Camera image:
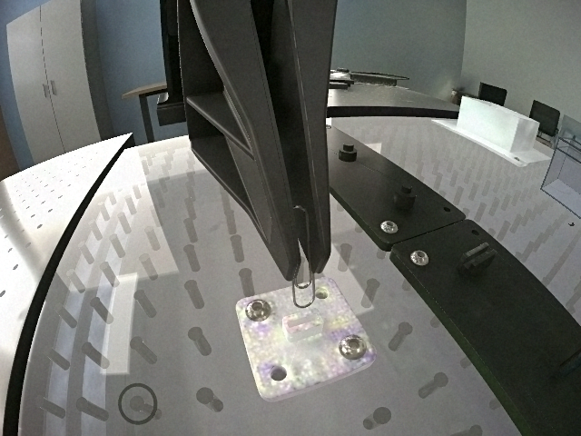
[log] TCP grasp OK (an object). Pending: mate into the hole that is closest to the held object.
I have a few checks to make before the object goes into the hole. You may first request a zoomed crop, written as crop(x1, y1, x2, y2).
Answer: crop(220, 210, 380, 370)
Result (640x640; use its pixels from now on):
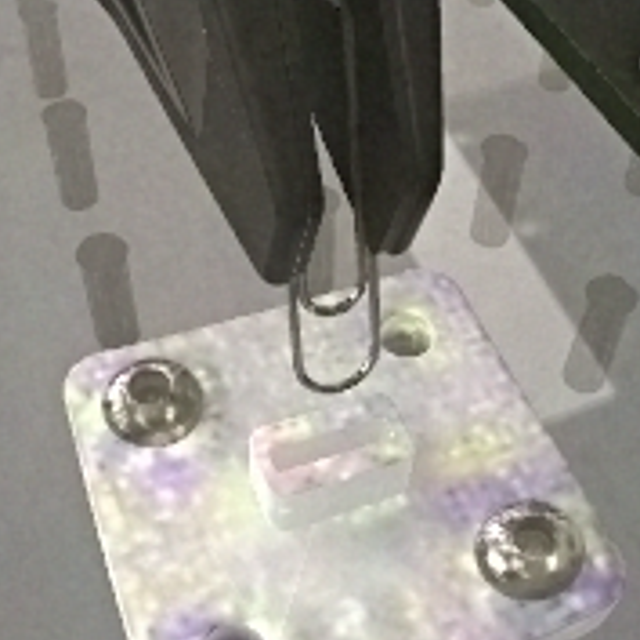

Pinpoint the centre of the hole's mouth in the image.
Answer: [331, 443]

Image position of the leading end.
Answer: [339, 391]

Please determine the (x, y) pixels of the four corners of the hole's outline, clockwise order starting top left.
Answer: [269, 449], [382, 414], [393, 436], [278, 472]

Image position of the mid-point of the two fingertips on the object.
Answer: [361, 232]

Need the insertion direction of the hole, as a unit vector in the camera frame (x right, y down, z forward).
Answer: [0.01, 0.81, 0.59]

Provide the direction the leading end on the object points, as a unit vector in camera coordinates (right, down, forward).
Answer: [0.08, 0.94, 0.32]

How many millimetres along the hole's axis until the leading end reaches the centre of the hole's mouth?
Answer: 1 mm

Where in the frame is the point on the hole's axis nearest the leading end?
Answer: [332, 438]

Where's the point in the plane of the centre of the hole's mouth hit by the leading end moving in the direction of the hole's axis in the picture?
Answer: [339, 396]

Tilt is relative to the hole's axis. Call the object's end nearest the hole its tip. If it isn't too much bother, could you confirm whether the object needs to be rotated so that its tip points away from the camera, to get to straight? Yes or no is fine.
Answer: Yes

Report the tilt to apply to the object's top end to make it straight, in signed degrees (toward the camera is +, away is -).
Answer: +17°

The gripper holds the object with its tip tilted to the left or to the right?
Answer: The tip is tilted to the right.

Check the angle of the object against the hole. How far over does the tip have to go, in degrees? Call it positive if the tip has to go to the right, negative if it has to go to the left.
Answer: -5°

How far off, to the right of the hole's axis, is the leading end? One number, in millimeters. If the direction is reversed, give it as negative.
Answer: 0

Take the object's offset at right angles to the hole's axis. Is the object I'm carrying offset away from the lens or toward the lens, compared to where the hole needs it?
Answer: It's offset away from the lens.

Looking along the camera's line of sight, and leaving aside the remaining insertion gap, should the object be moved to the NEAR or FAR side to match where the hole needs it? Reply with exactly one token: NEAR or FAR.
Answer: NEAR

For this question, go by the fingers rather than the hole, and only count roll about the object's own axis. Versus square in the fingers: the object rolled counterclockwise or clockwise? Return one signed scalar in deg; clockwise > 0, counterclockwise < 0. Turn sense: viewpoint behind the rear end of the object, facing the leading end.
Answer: 0

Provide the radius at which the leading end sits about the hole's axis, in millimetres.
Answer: 5
